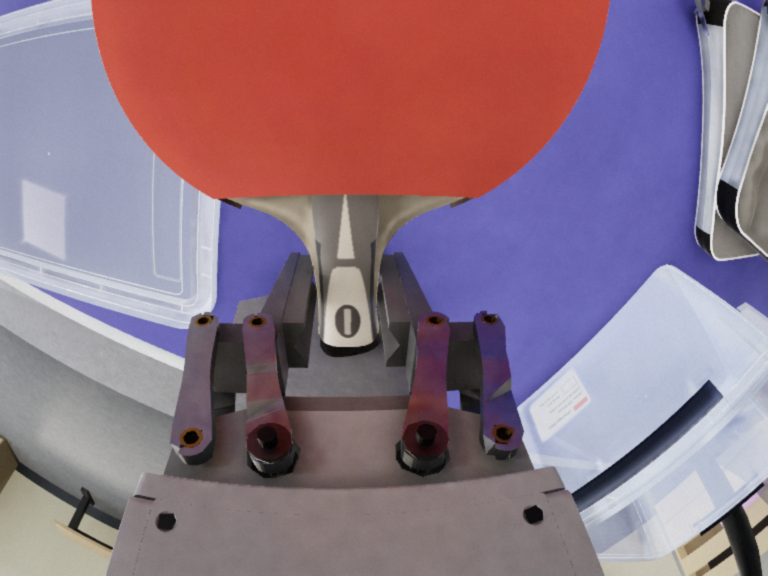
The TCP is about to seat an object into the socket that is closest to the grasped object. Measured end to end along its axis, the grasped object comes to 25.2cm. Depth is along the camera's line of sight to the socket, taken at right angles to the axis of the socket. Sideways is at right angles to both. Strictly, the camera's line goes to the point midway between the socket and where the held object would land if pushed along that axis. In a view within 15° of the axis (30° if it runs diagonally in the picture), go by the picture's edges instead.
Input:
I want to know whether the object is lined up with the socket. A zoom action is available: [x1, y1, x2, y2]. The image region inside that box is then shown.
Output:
[200, 150, 450, 400]
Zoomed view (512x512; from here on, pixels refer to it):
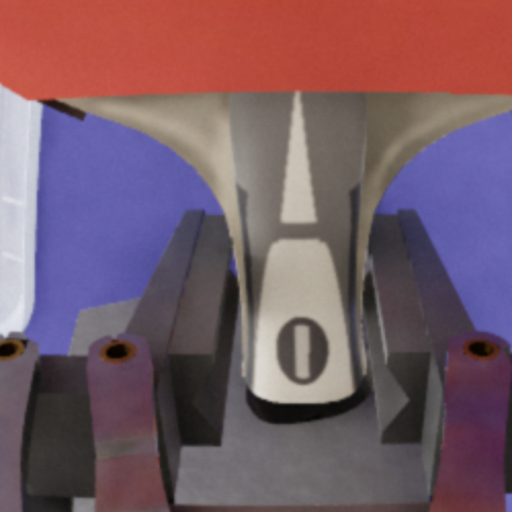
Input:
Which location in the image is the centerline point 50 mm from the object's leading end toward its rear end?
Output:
[300, 251]
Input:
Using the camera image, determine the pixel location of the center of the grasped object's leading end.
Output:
[303, 367]
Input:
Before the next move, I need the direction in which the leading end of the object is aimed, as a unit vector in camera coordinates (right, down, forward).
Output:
[-0.06, 0.62, 0.78]
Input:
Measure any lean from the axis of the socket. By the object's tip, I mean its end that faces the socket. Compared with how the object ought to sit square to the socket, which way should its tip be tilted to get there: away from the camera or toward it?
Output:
Toward it
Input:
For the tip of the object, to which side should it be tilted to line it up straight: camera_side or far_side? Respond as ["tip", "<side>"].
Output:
["tip", "camera_side"]
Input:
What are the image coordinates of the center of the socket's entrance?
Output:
[310, 381]
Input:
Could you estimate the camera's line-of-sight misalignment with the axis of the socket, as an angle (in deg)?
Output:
41 degrees
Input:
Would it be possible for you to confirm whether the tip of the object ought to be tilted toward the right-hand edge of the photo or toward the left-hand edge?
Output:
It ought to be tilted toward the right-hand edge.
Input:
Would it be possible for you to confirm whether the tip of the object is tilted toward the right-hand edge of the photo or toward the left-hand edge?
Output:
It is tilted toward the left-hand edge.
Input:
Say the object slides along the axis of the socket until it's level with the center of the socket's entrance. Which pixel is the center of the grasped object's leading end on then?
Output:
[310, 381]
